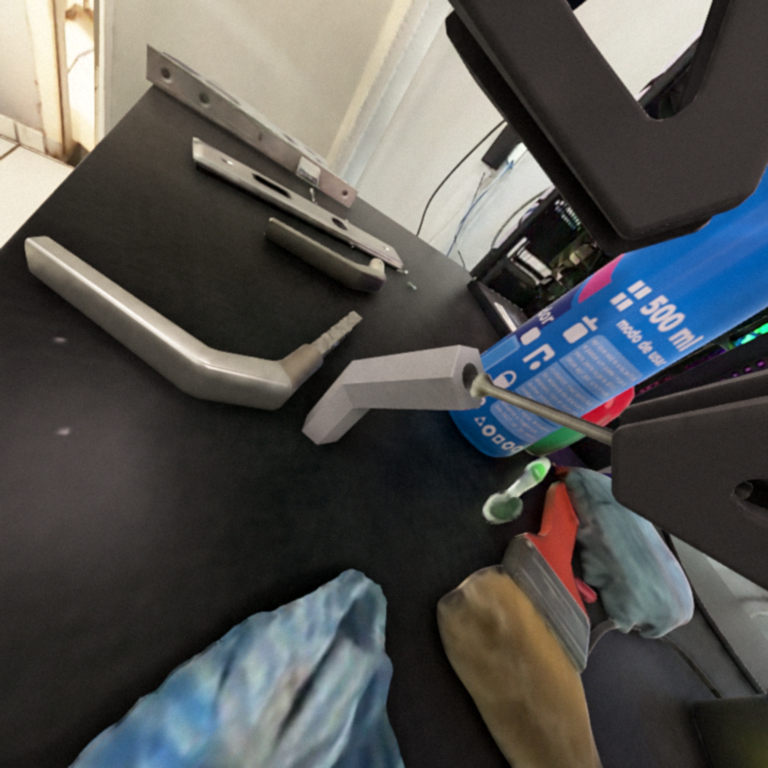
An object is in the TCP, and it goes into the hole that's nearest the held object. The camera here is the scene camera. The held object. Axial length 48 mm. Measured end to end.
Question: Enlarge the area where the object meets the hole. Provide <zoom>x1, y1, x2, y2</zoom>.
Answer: <zoom>380, 270, 580, 470</zoom>
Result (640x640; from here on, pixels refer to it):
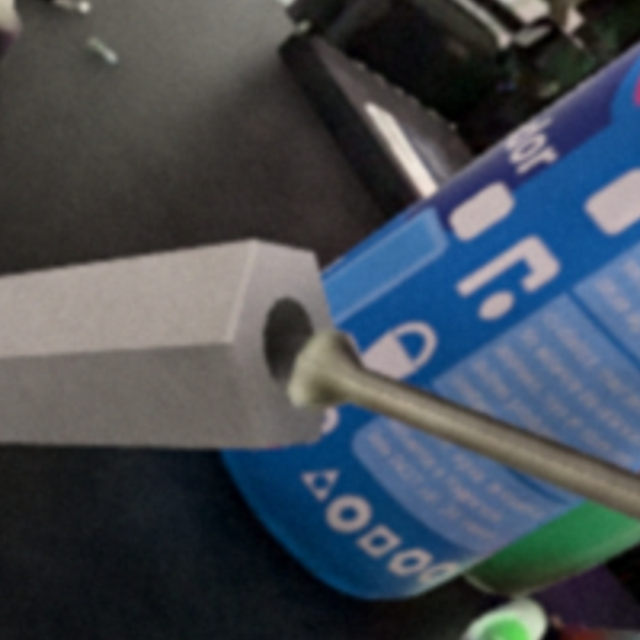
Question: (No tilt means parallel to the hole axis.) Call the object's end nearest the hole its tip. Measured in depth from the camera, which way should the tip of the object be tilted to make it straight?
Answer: Away from the camera
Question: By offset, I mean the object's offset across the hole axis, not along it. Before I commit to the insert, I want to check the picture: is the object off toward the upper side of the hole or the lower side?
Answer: It's off toward the lower side in the picture.
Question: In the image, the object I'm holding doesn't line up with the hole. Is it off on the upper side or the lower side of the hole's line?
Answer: lower
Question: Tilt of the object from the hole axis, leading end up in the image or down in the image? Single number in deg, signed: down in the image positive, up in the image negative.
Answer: -25
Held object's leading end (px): [313, 366]
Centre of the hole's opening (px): [290, 345]
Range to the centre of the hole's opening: 8.1 cm
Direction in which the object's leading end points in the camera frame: [-0.71, -0.38, 0.59]
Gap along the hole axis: 2.4 mm
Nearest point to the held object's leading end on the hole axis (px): [317, 343]
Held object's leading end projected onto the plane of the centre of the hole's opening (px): [286, 367]
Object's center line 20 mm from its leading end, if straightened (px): [598, 354]
